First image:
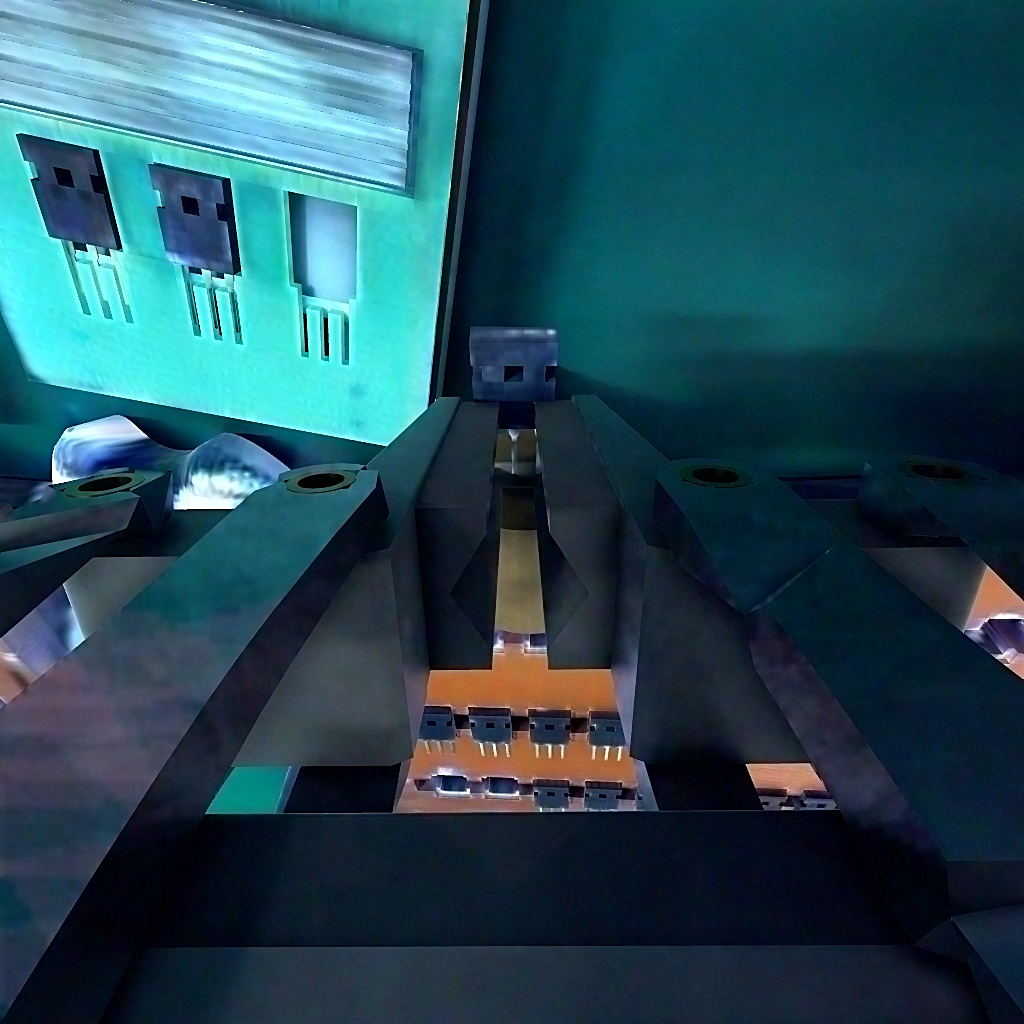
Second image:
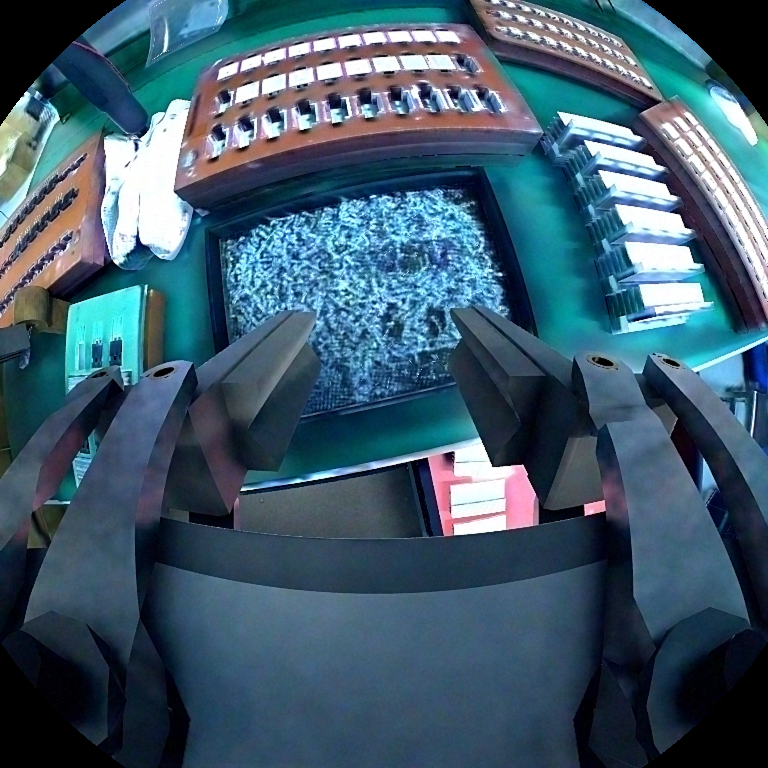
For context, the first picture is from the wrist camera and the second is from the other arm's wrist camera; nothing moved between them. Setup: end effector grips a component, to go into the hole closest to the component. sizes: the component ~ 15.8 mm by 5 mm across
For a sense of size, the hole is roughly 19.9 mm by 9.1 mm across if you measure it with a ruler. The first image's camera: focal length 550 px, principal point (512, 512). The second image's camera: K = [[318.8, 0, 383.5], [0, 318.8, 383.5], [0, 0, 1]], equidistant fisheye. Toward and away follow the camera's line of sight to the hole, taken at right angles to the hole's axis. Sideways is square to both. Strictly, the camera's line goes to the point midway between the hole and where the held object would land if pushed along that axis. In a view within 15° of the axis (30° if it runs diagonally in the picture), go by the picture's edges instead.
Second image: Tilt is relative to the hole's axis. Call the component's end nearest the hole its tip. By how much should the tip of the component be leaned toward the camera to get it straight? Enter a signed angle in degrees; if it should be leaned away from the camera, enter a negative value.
4°
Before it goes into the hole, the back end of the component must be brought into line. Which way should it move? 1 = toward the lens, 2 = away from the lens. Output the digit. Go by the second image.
2
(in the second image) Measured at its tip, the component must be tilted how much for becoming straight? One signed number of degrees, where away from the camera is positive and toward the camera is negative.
-4°
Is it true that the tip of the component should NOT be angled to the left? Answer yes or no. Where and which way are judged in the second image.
no
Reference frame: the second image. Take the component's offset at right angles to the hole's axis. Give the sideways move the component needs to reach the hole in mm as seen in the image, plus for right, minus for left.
+1.5 mm
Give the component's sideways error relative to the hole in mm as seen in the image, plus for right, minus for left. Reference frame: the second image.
-1.5 mm
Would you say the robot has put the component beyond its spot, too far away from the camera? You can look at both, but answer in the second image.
No
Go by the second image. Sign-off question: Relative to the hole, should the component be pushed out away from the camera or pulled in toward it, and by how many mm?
Out away from the camera, 3.9 mm
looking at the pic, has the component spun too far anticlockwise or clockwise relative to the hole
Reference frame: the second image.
anticlockwise
